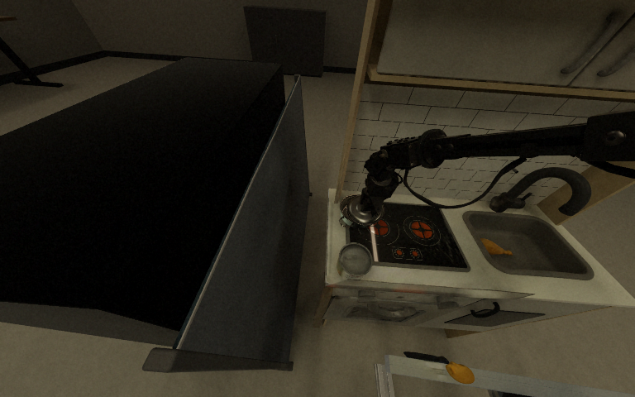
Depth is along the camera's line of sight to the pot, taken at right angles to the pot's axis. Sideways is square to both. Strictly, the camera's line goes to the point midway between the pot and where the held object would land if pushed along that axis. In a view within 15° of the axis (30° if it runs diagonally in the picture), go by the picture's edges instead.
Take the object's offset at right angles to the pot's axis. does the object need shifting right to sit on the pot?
no
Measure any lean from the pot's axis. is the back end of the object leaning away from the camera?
no
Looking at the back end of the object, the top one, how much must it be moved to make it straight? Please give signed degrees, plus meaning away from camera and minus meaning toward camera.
+12°
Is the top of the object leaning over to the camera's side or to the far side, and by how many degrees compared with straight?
To the camera's side, 12 degrees.
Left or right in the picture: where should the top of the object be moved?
Right
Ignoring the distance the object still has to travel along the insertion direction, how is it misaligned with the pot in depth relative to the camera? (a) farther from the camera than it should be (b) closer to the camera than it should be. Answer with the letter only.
b
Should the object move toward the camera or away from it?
away
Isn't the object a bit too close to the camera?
Yes
